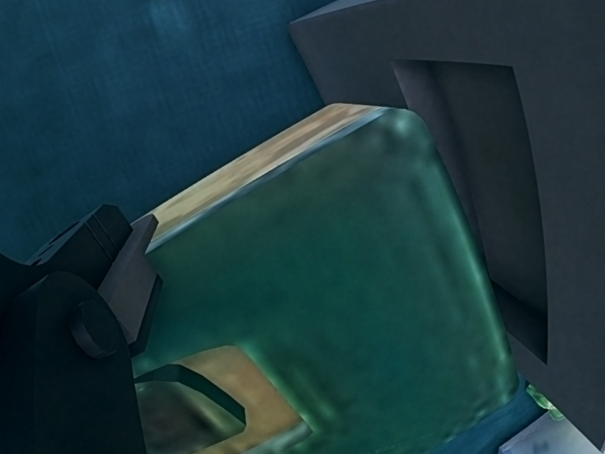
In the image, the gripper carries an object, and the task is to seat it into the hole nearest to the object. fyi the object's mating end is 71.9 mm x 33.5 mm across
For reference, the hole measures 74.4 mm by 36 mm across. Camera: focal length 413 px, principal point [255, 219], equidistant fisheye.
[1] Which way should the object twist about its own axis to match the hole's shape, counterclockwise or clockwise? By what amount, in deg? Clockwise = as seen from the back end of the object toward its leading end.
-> 8 degrees clockwise
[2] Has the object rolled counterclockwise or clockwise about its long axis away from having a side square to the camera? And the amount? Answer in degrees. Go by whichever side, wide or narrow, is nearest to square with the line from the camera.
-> 35 degrees clockwise
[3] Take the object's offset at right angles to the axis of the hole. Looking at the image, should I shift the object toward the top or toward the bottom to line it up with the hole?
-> Shift it toward the bottom of the image.
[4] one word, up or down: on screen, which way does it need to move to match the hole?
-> down
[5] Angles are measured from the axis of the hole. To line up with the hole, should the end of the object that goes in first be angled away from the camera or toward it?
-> away
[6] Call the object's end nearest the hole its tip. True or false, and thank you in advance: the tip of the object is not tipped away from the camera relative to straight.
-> True
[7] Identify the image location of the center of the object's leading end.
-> [446, 248]
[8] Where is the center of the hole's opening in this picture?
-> [486, 222]
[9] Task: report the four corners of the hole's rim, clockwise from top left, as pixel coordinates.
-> [388, 58], [512, 66], [547, 365], [465, 296]
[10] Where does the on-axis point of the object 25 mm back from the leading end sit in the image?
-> [347, 313]
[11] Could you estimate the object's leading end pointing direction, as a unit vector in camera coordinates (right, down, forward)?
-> [0.84, -0.54, -0.09]
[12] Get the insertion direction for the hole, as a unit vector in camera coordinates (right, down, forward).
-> [0.85, -0.52, 0.01]
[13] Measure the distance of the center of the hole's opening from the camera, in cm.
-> 9.5 cm
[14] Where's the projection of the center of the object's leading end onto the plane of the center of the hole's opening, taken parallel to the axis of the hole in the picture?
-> [484, 219]
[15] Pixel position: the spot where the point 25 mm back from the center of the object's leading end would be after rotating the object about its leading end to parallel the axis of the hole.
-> [348, 314]
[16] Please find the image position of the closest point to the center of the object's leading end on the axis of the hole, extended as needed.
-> [447, 251]
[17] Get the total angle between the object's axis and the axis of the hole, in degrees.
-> 6
